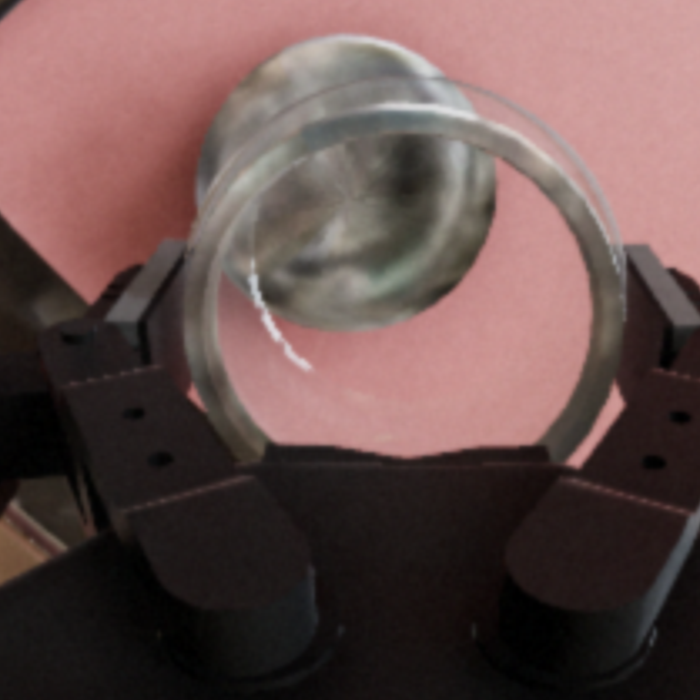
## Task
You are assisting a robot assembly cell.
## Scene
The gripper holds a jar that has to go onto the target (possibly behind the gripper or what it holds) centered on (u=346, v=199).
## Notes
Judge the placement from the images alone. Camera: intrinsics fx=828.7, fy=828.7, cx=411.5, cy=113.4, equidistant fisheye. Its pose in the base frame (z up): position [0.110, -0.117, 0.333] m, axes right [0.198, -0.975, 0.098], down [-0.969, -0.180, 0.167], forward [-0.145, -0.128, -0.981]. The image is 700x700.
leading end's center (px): [407, 255]
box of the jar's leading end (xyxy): [247, 91, 568, 407]
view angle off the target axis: 16 degrees
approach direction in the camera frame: [-0.10, -0.17, 0.98]
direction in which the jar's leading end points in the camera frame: [0.01, -0.02, 1.00]
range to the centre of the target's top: 18.5 cm
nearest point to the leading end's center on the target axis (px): [347, 208]
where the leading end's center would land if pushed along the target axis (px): [404, 244]
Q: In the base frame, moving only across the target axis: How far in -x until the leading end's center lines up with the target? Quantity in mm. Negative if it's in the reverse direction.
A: -8.3
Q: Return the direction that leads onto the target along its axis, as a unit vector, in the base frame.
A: [0.00, 0.00, -1.00]
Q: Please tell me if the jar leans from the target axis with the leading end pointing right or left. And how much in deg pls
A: right, 4 degrees
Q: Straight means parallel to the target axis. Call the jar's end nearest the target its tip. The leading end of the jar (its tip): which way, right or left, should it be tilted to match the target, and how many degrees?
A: Left, 4°
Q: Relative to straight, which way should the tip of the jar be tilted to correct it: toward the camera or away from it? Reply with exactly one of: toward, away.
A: toward
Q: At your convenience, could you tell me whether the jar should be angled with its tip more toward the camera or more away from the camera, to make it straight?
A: Toward
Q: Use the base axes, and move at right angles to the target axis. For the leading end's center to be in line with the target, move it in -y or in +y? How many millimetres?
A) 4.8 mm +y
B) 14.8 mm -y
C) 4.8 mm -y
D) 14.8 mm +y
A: D
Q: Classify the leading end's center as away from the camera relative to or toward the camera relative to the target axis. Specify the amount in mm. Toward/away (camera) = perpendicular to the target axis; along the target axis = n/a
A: away, 13.1 mm
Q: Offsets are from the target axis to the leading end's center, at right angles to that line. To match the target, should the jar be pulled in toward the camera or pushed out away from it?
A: Pulled in
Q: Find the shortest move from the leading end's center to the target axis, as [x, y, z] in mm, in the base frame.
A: [8.3, 14.8, 0.0]
